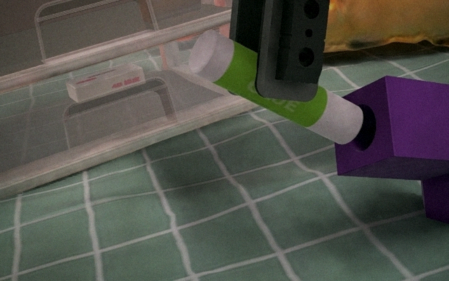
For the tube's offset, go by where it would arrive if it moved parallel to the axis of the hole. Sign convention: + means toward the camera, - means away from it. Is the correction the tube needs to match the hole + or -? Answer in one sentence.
The correction is +.
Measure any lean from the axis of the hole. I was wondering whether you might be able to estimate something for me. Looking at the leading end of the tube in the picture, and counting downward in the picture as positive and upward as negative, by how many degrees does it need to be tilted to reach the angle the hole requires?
-17°
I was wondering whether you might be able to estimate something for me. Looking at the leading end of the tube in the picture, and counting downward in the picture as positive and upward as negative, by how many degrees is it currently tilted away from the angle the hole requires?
+17°
